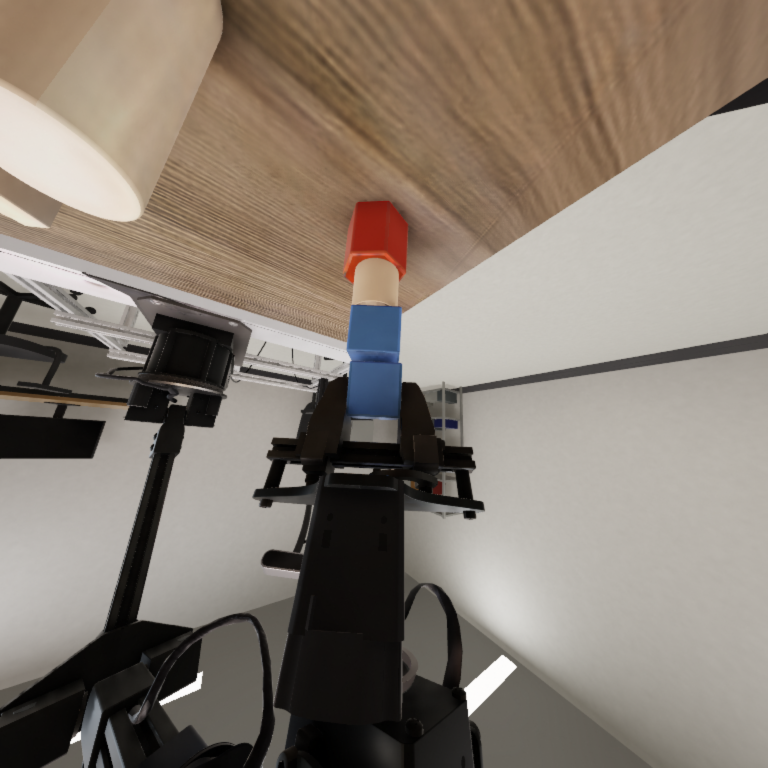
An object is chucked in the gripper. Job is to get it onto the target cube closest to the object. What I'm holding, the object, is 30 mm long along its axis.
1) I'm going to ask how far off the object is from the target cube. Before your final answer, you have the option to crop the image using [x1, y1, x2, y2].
[340, 320, 440, 420]
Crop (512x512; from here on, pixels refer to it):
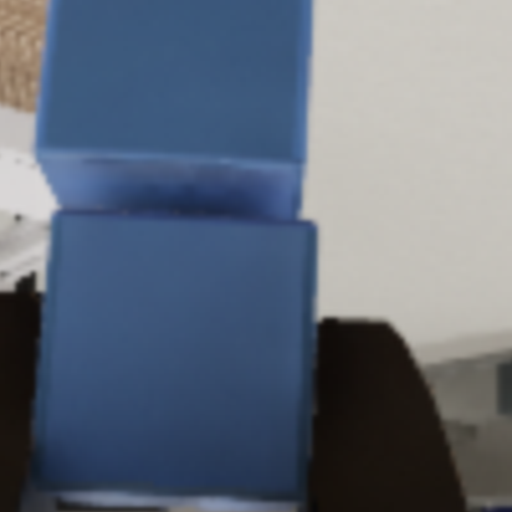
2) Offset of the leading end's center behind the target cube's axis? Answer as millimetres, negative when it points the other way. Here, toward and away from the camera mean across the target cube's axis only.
2.4
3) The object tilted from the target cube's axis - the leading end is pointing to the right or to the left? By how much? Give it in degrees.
Left, 0.9°
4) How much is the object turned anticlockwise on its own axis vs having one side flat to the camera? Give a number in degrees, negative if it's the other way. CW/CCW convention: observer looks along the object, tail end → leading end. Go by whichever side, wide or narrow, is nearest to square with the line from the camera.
2.5
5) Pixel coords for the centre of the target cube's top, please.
(176, 206)
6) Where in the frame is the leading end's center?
(188, 247)
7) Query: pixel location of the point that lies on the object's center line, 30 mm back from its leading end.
(174, 500)
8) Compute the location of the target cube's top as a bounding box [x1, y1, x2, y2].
[28, 154, 308, 249]
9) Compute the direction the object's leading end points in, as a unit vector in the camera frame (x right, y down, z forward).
[0.05, -0.98, 0.20]
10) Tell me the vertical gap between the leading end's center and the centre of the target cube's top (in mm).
4.2 mm
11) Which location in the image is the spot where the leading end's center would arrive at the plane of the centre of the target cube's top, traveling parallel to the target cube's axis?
(191, 214)
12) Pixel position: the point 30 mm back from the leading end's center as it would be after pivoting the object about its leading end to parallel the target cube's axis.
(170, 499)
